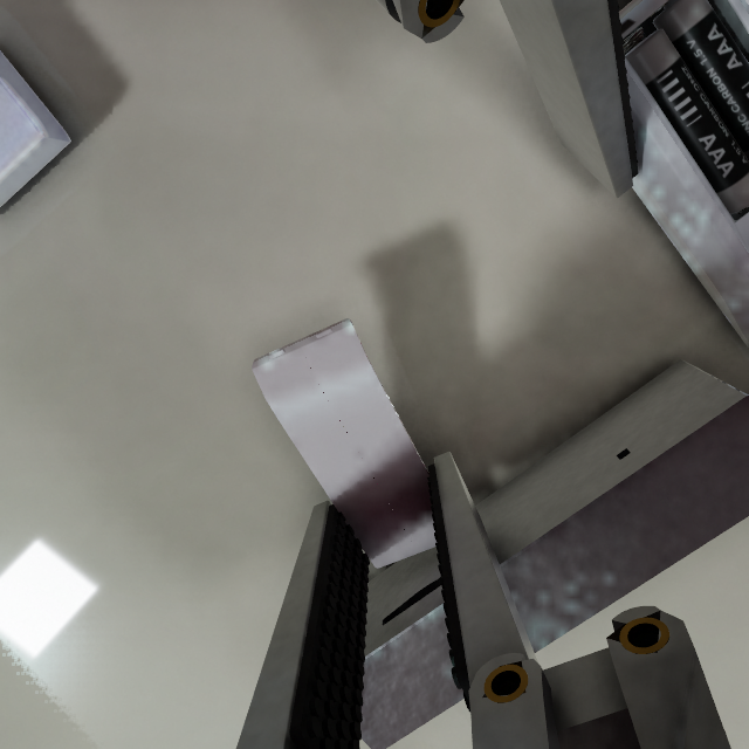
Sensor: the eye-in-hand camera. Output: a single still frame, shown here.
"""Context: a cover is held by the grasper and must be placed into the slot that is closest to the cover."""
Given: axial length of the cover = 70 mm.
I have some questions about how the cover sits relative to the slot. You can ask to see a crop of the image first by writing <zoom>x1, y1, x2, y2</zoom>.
<zoom>130, 260, 540, 670</zoom>
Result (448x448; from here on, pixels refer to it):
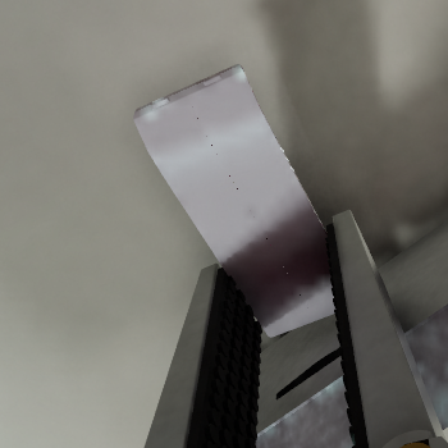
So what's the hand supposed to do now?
Swing the cover's back end 8° left and 21° away from the camera, pivoting on its leading end. Shift the cover 7 mm left and 12 mm toward the camera. Then slide it straight in.
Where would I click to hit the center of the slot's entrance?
[319, 365]
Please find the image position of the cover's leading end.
[315, 317]
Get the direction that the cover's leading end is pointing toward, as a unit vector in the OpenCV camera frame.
[0.41, 0.79, 0.46]
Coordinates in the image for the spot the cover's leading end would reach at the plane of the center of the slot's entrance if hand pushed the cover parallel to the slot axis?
[325, 329]
